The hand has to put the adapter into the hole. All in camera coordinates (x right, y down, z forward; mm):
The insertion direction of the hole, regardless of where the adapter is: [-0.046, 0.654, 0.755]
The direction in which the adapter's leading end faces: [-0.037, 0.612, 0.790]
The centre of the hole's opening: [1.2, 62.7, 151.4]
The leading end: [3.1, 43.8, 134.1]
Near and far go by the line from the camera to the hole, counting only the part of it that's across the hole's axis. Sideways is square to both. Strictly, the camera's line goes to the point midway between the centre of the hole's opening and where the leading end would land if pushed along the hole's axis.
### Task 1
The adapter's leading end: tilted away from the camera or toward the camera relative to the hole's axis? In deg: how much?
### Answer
3.2° away
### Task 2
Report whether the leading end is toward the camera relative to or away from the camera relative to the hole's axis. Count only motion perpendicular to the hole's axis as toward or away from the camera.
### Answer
away
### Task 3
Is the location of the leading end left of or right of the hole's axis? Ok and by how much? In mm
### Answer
0 mm
